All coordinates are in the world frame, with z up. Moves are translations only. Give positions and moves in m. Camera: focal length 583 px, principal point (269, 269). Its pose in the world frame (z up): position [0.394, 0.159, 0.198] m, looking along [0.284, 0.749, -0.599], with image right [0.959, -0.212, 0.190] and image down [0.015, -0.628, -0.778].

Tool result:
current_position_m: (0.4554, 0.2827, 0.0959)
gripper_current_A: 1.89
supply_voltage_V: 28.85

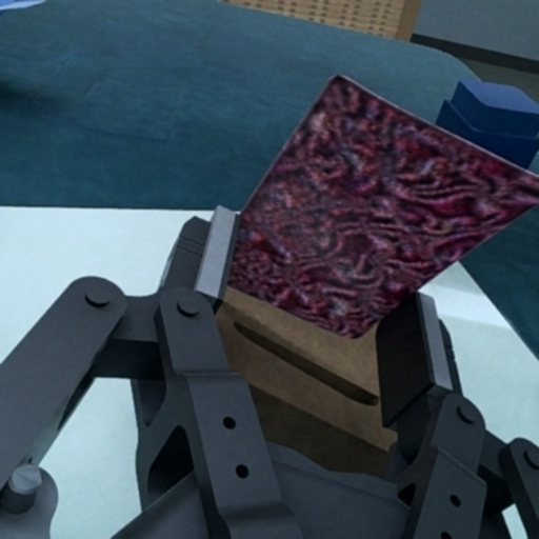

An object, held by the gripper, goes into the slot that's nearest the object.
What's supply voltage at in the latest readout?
28.85 V

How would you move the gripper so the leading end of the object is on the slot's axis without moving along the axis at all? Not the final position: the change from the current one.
(0.0128, -0.0138, -0.0091)
